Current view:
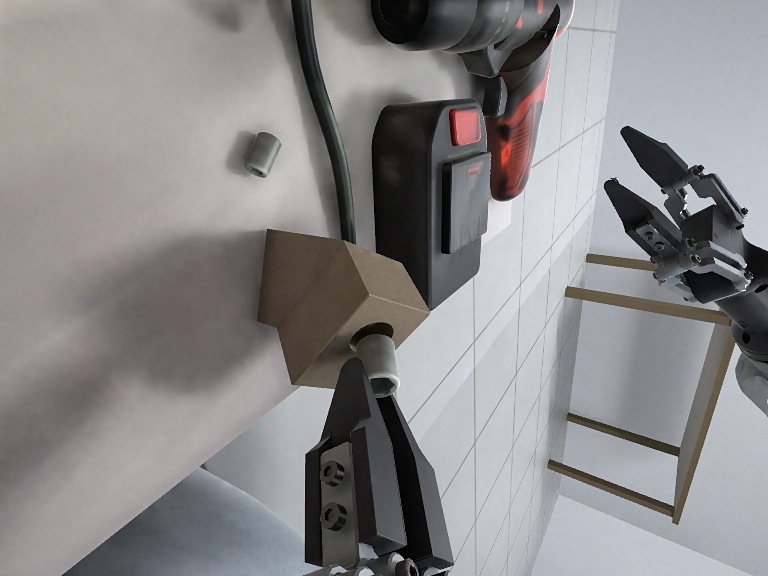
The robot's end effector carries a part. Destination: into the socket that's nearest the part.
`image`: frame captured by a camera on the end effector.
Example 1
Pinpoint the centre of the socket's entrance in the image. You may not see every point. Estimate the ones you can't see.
(372, 338)
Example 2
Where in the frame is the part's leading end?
(375, 345)
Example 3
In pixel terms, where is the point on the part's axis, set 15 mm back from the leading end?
(378, 380)
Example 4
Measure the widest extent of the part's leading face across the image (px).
38 px
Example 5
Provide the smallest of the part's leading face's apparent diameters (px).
25 px
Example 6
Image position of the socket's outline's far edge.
(377, 349)
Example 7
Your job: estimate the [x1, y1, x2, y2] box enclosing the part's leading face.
[355, 332, 394, 357]
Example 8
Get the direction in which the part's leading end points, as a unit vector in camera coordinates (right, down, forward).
[-0.09, -0.67, 0.73]
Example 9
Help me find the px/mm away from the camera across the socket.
1.6
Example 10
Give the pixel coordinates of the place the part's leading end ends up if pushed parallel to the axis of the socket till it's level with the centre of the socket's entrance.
(373, 340)
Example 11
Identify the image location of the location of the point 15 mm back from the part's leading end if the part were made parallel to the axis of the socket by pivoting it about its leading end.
(390, 379)
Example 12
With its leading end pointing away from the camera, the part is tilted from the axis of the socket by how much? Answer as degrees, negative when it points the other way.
8
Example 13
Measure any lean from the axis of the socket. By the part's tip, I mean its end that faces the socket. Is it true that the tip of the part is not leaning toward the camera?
Yes
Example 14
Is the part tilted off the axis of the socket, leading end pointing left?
No
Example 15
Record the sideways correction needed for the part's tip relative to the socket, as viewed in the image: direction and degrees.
Left, 14°
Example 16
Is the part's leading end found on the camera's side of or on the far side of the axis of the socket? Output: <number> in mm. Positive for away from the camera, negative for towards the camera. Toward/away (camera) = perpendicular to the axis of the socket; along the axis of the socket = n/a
1.7
